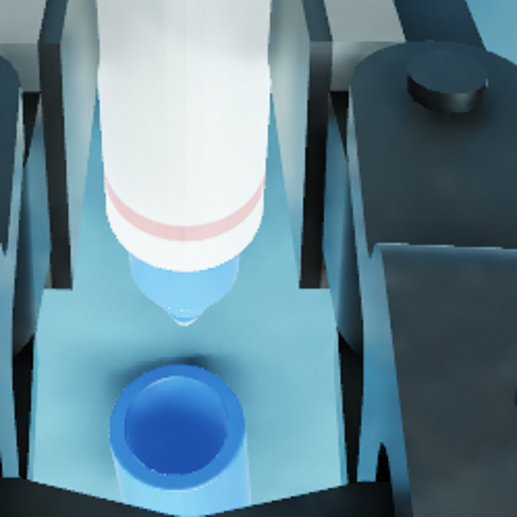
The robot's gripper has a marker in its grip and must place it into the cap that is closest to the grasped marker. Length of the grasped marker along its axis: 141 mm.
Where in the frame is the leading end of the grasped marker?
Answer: (184, 320)
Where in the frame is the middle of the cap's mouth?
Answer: (176, 424)
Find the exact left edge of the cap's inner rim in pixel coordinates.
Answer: (126, 431)
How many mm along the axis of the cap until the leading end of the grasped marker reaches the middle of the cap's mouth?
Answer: 23.9 mm
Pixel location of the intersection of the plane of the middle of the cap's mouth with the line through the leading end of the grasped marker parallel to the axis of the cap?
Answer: (197, 422)
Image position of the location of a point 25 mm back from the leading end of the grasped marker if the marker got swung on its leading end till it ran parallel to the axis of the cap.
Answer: (168, 193)
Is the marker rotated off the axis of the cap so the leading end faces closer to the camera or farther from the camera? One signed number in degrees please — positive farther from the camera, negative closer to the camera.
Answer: 5
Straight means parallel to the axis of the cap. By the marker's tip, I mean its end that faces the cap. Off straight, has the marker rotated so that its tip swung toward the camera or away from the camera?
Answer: Away from the camera
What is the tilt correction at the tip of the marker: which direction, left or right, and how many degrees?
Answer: Right, 4°
